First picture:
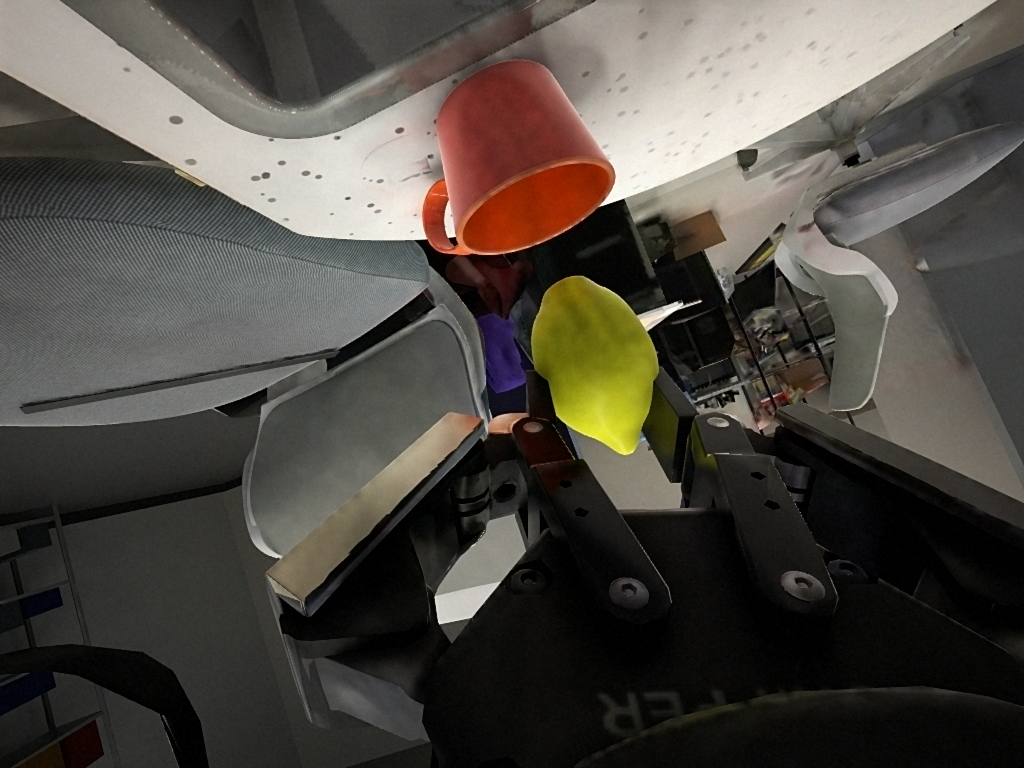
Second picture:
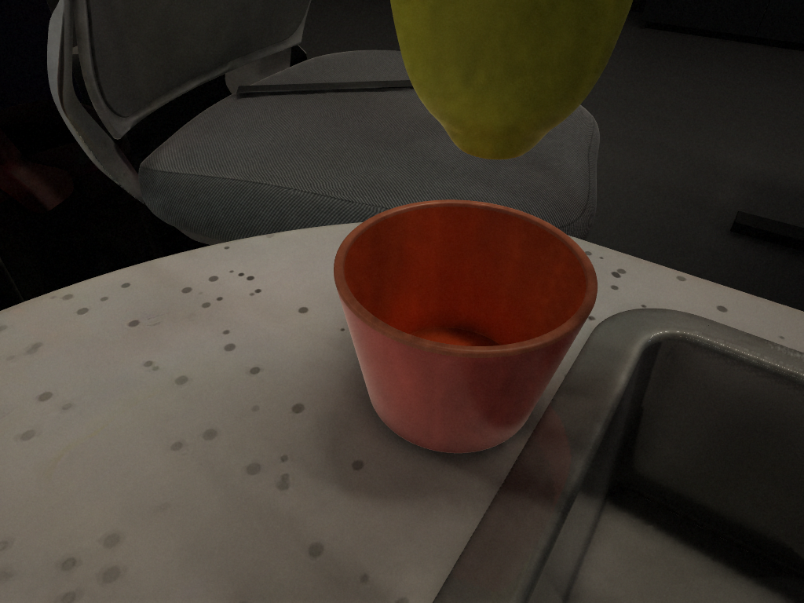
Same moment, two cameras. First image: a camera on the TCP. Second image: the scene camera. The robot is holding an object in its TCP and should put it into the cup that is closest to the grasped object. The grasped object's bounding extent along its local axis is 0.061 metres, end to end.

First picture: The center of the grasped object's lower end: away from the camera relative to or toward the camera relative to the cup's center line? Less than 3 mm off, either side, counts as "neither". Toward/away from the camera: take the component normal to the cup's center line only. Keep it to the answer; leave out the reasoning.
Toward

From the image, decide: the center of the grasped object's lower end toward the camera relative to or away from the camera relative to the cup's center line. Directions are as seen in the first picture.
Toward

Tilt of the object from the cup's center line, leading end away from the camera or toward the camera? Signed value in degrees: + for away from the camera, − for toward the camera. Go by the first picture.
-4

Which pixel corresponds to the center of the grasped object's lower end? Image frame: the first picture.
[563, 280]

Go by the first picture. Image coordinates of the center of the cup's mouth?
[536, 214]

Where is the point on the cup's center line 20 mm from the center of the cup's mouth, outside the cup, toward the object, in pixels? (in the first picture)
[557, 266]

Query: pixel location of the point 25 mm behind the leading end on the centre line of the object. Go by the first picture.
[589, 350]

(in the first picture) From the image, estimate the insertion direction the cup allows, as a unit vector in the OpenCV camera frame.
[-0.35, -0.93, 0.11]

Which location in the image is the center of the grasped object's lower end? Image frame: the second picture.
[494, 153]

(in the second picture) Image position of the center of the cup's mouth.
[463, 261]

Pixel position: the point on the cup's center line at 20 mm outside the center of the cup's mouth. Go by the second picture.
[473, 178]

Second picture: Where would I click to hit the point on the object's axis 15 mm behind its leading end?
[500, 67]

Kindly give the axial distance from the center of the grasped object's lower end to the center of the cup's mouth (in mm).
26.3 mm

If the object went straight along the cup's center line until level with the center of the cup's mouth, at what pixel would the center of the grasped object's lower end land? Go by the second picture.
[478, 267]

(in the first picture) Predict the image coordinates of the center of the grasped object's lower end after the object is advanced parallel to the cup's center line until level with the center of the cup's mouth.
[535, 209]

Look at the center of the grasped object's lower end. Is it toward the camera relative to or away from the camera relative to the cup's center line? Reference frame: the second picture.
Toward

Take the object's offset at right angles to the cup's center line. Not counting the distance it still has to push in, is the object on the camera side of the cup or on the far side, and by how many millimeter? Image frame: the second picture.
On the camera side, 1.8 mm.

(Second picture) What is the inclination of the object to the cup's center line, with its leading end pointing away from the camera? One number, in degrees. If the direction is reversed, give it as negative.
-2

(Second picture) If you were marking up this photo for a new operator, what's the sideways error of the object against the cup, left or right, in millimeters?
Right, 3.4 mm
